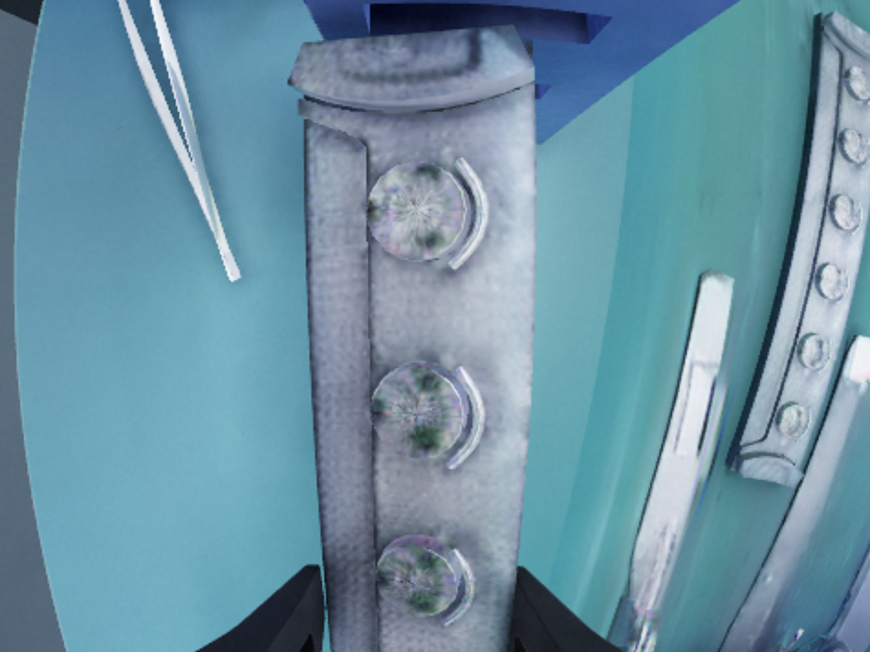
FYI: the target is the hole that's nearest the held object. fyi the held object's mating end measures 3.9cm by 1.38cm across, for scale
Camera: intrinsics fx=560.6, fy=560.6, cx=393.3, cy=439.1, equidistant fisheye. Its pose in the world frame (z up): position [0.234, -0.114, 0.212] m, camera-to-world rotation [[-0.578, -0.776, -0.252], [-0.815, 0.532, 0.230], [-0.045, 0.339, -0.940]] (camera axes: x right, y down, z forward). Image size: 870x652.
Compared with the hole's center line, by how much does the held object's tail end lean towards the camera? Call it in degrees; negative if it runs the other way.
1

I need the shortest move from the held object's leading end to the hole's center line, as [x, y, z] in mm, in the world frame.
[-6.9, -10.0, -0.3]

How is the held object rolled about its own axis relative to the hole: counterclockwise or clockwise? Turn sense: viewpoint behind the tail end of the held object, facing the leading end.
counterclockwise

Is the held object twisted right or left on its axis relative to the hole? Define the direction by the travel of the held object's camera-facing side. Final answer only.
left

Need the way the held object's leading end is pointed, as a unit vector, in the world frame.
[0.82, -0.57, -0.02]

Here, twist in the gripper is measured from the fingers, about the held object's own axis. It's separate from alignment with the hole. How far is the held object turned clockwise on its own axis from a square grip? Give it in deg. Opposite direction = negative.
-11

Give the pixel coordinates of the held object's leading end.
x=413, y=43

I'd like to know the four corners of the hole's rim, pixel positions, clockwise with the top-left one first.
x=362, y=4, x=613, y=17, x=588, y=44, x=370, y=35

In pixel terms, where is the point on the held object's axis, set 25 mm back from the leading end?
x=415, y=184

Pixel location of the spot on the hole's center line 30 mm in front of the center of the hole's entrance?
x=489, y=186

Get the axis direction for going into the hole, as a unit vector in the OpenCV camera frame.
[-0.01, -0.94, -0.34]

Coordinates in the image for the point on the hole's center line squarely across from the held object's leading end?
x=486, y=45

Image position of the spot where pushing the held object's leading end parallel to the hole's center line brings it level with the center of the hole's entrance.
x=412, y=18

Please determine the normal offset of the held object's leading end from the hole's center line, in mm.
12.2
